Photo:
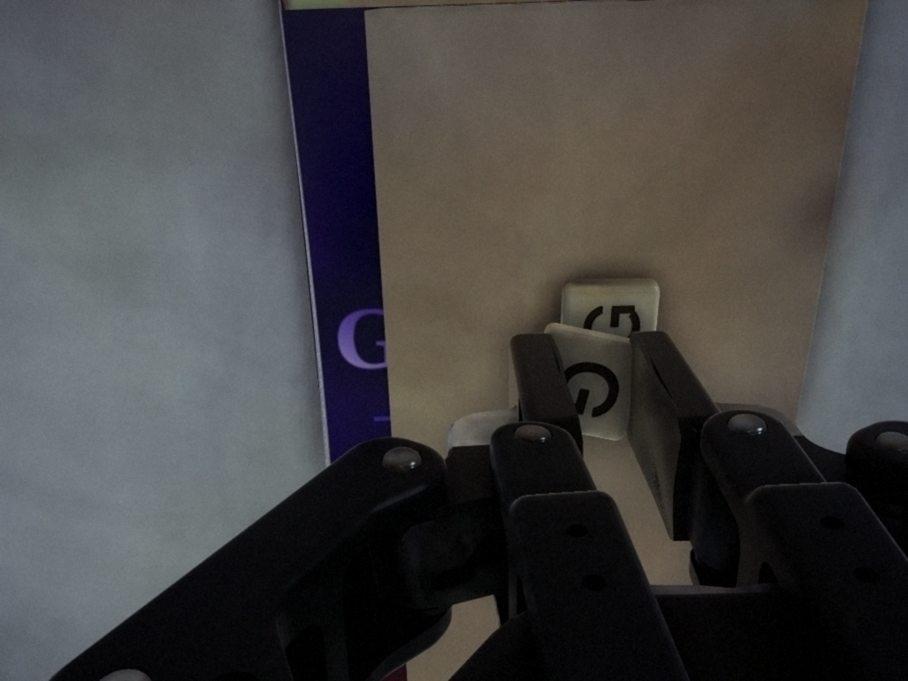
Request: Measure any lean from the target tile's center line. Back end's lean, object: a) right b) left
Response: a

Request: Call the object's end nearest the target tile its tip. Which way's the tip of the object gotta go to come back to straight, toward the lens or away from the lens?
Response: Toward

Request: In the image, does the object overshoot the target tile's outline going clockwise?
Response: Yes.

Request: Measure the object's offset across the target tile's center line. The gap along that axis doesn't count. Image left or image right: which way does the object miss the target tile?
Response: Image left

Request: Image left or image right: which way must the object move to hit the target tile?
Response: Image right

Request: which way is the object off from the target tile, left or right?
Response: left

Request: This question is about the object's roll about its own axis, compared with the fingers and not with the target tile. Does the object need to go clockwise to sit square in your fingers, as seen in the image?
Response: No
